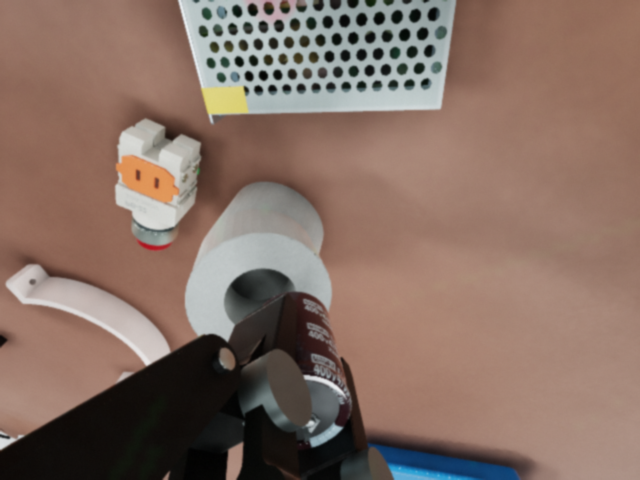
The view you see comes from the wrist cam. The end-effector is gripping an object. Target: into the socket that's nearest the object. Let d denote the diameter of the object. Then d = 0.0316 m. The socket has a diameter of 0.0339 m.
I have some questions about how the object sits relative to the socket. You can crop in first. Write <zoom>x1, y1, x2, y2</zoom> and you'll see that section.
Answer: <zoom>190, 190, 400, 400</zoom>
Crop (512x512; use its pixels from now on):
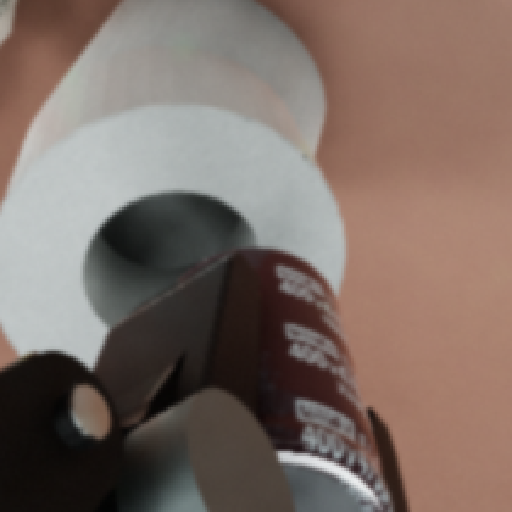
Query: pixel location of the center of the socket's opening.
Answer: (174, 272)
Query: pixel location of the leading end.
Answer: (250, 323)
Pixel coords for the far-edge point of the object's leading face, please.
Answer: (260, 396)
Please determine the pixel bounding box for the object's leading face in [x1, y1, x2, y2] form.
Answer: [159, 244, 339, 397]
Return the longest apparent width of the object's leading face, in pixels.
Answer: 181 px
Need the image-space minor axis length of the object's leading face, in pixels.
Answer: 152 px
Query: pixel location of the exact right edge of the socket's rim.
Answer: (262, 256)
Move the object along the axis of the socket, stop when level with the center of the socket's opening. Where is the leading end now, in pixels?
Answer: (239, 274)
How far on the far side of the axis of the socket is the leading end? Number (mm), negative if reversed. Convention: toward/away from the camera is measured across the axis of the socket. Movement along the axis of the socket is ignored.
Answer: 3.0
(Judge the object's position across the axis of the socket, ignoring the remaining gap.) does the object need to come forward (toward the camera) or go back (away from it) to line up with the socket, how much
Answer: forward, 3.0 mm
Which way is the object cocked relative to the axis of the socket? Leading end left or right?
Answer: Right
